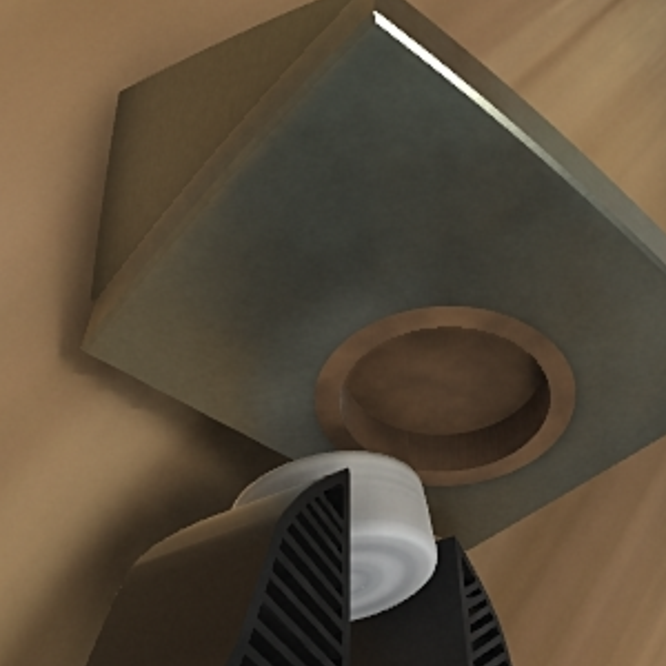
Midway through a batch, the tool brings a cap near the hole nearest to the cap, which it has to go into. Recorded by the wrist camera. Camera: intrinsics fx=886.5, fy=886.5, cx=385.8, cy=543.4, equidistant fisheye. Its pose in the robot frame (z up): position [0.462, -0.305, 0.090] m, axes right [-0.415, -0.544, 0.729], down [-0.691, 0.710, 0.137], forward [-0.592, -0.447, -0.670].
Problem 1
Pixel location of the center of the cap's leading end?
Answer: [326, 509]
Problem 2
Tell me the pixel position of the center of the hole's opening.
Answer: [445, 405]
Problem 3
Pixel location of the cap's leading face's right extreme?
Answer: [422, 492]
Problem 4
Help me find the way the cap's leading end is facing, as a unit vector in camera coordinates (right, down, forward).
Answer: [-0.22, -0.85, 0.48]
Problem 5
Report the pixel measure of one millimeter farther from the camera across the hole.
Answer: 4.5
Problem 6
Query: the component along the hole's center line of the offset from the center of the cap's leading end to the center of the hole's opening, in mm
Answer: 8.3
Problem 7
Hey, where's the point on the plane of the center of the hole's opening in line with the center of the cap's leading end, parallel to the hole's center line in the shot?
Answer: [328, 469]
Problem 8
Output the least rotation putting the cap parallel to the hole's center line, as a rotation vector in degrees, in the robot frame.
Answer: [-9, 3, -9]
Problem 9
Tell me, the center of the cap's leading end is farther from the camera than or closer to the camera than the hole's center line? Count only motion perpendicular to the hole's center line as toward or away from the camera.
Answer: farther
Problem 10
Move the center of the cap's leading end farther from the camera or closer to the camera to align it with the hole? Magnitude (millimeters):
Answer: 15.5 mm closer
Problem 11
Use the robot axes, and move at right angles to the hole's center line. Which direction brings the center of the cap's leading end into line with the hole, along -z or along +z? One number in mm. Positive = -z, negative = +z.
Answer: -20.8
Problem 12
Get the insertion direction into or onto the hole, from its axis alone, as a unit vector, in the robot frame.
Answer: [0.24, -0.84, -0.49]
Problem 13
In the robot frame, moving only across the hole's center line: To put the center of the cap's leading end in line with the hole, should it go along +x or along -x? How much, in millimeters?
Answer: 5.9 mm +x
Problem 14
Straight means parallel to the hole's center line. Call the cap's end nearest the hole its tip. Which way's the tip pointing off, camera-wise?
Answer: Toward the camera.
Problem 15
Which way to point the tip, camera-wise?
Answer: Away from the camera.
